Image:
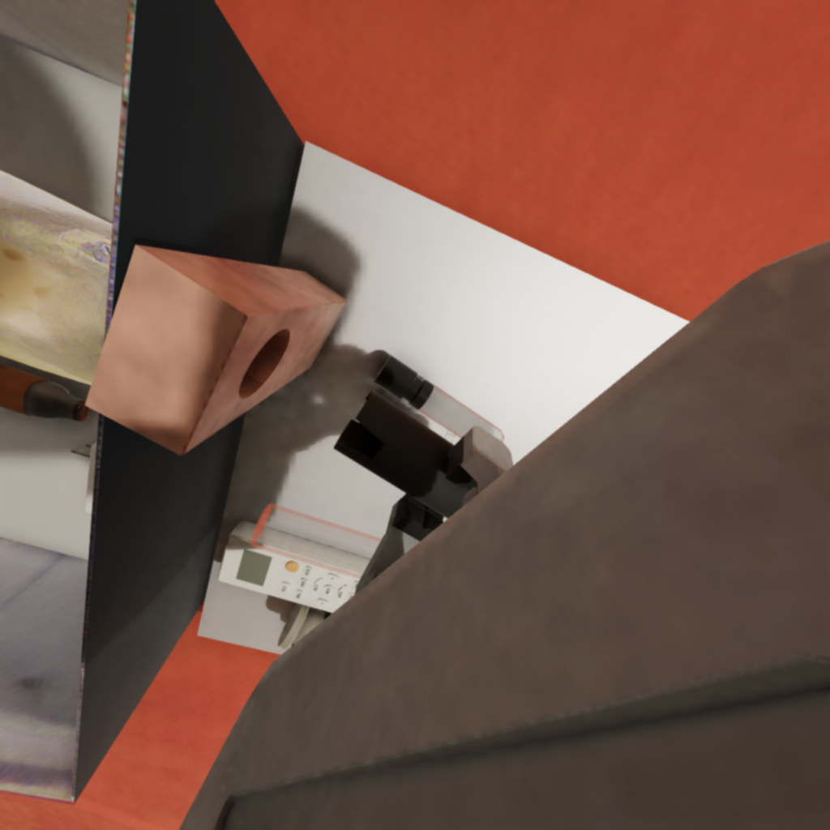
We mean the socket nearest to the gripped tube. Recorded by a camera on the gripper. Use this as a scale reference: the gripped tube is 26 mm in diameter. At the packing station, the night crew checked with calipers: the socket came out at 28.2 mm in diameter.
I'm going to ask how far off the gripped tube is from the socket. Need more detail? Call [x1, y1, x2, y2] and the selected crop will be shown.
[220, 280, 560, 620]
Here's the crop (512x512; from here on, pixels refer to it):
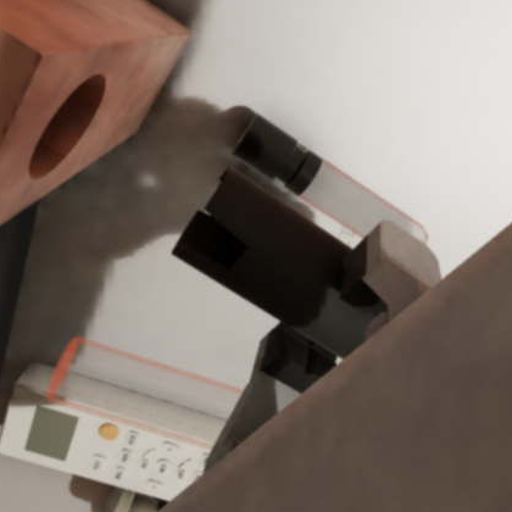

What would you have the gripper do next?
Shift the gripped tube 4.2 mm towards the camera. Then guide it straight in.

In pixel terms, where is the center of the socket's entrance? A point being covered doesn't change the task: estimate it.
(69, 126)

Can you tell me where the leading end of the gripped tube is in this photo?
(200, 209)

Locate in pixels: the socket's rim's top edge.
(104, 76)

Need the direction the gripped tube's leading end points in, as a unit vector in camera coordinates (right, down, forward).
[-0.81, -0.55, -0.19]

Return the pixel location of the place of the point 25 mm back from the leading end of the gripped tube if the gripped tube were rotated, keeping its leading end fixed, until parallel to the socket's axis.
(284, 260)

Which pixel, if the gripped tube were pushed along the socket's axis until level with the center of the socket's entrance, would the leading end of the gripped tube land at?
(72, 131)
